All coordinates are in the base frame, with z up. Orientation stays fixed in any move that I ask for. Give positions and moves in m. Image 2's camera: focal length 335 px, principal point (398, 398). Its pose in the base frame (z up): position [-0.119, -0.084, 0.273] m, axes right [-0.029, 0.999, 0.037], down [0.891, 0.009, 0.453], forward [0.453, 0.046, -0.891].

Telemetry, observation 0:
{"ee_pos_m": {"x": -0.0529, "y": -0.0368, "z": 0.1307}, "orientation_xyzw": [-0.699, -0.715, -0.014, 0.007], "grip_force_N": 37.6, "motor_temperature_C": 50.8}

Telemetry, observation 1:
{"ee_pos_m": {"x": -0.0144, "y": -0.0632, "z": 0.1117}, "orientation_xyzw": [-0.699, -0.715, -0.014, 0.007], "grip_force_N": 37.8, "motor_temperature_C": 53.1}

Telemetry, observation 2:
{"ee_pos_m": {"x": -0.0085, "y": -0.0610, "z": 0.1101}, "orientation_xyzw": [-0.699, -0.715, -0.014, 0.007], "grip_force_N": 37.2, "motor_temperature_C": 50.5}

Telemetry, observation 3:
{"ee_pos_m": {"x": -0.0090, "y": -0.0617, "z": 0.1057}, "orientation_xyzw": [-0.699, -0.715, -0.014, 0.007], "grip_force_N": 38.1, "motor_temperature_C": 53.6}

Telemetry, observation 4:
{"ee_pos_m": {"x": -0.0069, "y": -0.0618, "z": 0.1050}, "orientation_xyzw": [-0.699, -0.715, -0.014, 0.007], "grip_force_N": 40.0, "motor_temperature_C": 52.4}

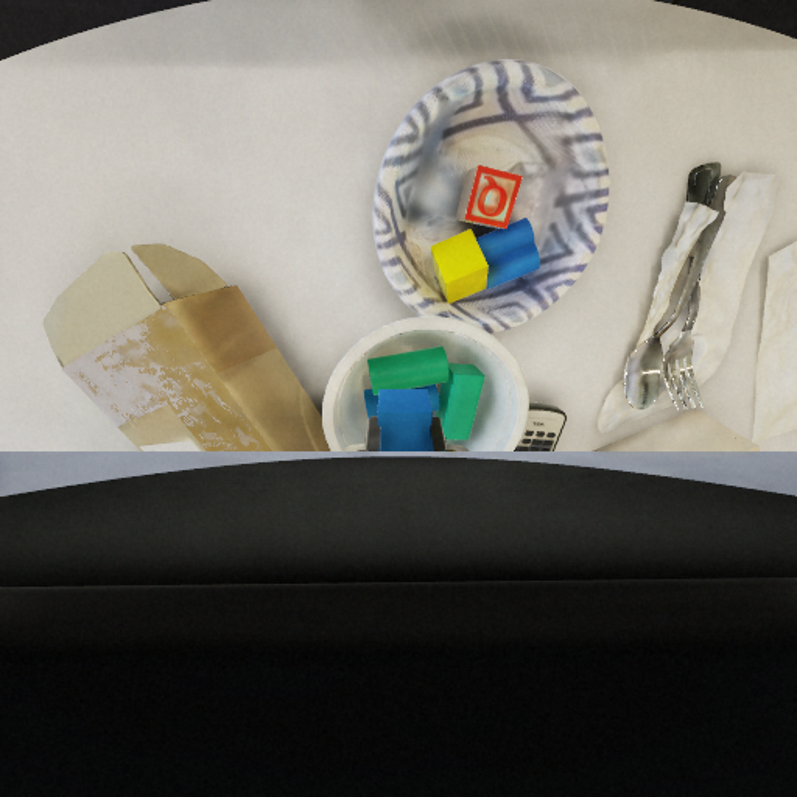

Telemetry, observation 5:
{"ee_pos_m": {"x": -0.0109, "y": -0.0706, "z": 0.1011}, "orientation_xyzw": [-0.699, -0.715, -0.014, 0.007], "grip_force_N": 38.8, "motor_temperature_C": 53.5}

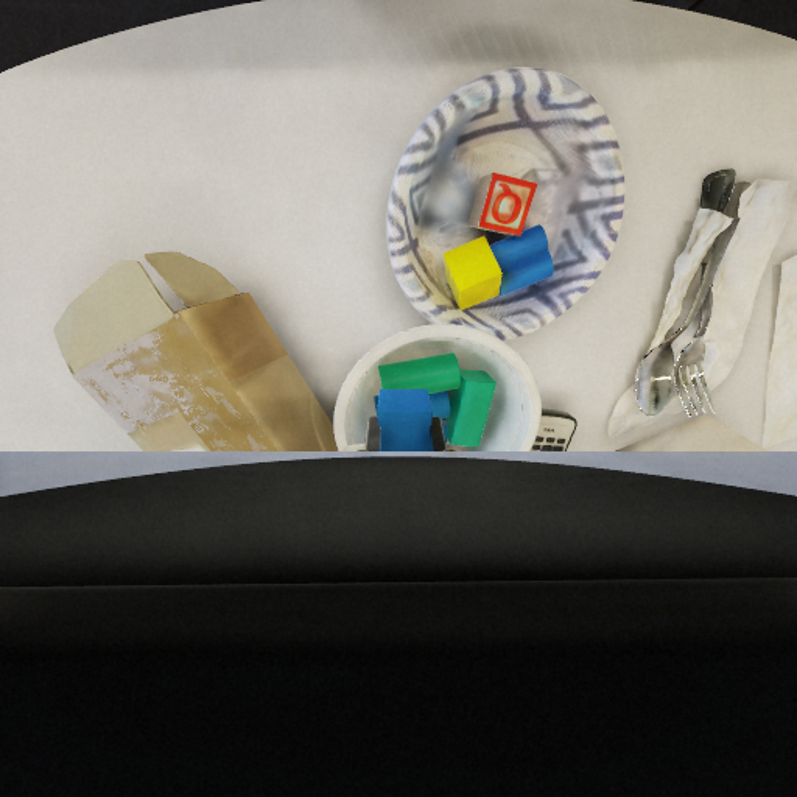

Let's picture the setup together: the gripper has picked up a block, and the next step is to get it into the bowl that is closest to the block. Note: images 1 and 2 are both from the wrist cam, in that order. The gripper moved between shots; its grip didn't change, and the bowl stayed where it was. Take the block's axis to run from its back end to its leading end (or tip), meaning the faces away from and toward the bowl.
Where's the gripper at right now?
{"x": -0.0109, "y": -0.0706, "z": 0.1011}
